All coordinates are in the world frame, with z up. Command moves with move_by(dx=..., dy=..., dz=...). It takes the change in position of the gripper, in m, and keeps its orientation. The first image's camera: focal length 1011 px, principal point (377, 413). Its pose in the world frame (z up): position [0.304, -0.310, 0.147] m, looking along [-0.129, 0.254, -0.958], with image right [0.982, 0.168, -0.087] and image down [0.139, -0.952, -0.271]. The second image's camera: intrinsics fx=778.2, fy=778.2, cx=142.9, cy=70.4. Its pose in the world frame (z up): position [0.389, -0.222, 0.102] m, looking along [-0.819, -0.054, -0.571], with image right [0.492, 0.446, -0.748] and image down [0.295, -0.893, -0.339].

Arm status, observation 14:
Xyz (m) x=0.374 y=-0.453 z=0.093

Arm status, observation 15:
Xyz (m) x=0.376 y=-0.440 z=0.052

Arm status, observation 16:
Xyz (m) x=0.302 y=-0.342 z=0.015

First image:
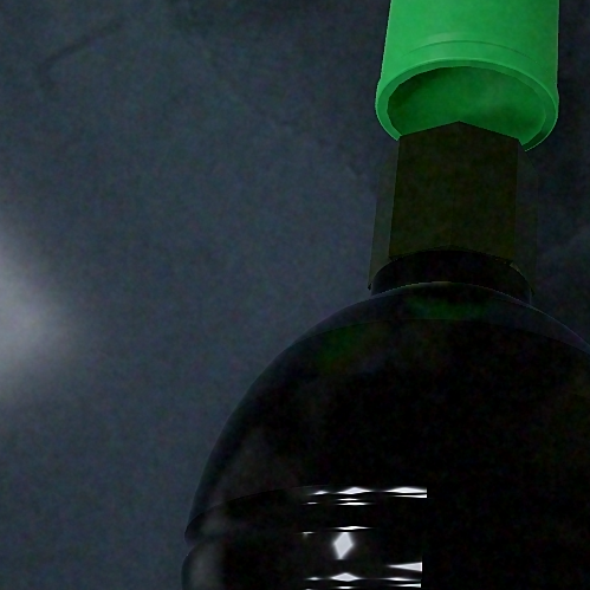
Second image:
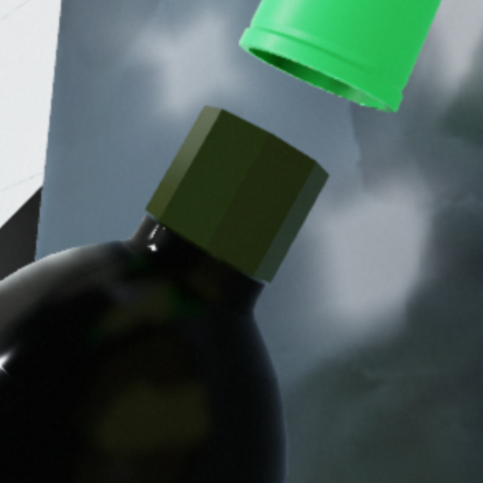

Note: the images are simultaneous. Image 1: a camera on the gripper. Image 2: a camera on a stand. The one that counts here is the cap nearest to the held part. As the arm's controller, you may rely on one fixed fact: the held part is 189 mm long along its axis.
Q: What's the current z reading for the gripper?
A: 0.015

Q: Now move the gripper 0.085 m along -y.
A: move_by(dx=0.000, dy=-0.085, dz=0.000)

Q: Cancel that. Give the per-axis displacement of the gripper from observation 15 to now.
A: x=-0.074 y=0.098 z=-0.037
